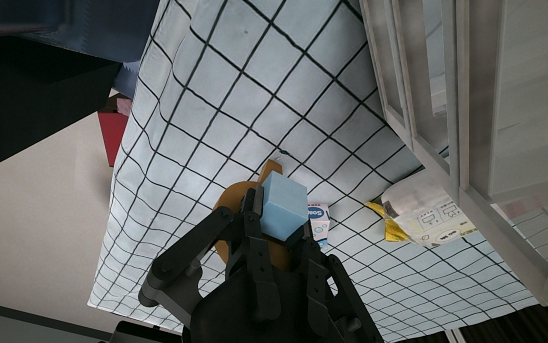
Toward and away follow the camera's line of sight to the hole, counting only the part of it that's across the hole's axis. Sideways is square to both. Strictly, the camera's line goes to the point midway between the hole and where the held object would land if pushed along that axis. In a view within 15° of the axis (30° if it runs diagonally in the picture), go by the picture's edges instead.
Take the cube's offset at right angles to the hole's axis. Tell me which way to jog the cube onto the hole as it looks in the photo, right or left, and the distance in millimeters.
Right, 4.3 millimeters

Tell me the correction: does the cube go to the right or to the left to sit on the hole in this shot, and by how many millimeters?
To the right, 4.3 millimeters

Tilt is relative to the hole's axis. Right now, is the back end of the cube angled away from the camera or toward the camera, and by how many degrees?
Toward the camera, 4 degrees
